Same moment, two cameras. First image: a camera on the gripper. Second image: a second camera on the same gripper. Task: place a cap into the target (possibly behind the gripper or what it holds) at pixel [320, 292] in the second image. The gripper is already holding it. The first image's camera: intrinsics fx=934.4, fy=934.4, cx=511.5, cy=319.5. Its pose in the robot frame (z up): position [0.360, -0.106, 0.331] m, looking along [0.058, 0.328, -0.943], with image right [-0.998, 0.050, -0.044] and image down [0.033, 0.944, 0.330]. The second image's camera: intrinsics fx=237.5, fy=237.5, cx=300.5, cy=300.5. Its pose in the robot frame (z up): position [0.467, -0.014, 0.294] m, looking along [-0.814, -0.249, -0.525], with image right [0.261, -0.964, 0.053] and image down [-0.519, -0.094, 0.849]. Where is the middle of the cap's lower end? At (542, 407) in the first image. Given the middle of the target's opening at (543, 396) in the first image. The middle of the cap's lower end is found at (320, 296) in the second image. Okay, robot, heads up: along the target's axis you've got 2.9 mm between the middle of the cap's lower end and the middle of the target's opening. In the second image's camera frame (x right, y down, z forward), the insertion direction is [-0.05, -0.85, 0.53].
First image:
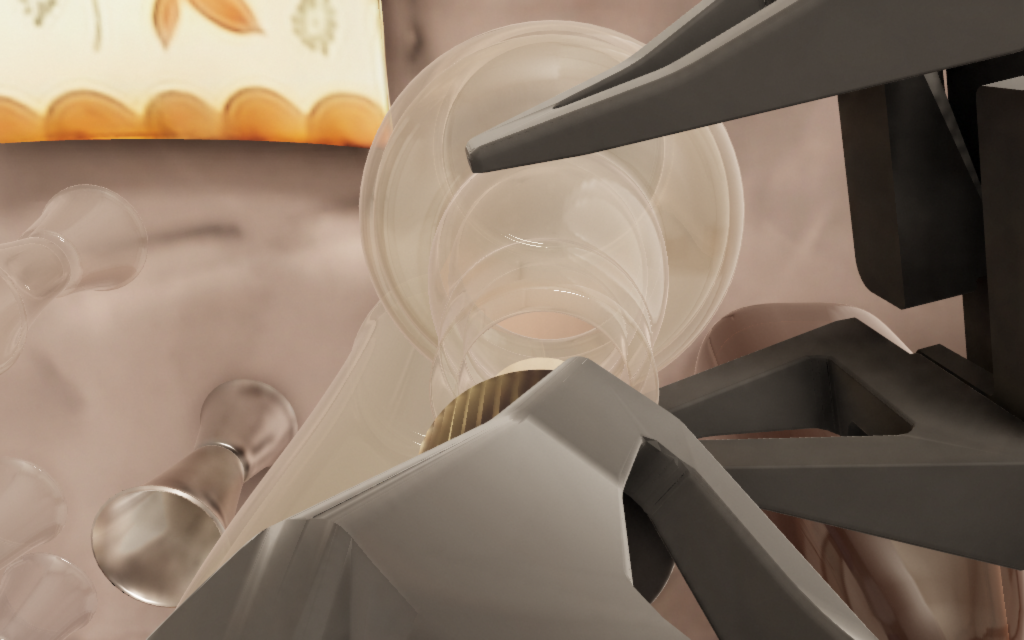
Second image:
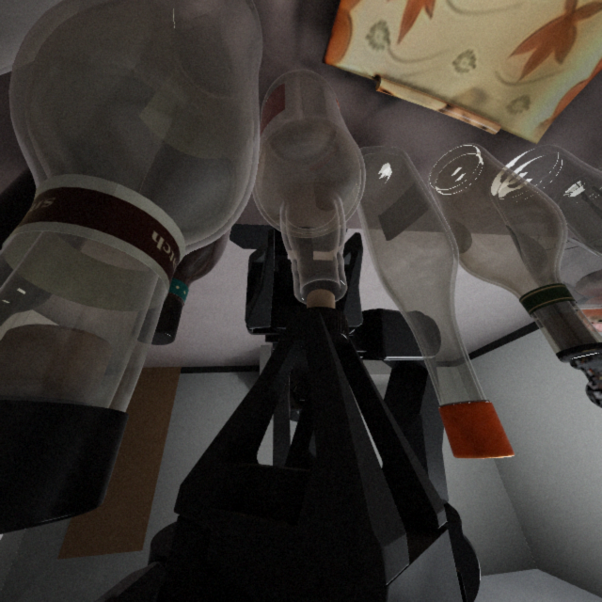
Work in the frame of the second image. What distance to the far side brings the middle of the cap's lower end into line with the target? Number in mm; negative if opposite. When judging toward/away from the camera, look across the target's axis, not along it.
0.1

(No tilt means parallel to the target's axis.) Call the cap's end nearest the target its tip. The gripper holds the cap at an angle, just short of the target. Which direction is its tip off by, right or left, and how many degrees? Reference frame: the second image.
Right, 6 degrees

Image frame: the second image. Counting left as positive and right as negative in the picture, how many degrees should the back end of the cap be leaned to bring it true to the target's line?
-6°

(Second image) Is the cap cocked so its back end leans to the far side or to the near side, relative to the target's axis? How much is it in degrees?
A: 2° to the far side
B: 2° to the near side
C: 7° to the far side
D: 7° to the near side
B

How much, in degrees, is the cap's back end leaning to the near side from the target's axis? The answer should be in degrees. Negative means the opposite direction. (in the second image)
2
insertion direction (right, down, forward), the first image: [0.04, -0.33, 0.94]
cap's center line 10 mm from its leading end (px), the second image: (320, 312)
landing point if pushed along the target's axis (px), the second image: (320, 292)
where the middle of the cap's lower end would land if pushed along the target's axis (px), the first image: (542, 397)
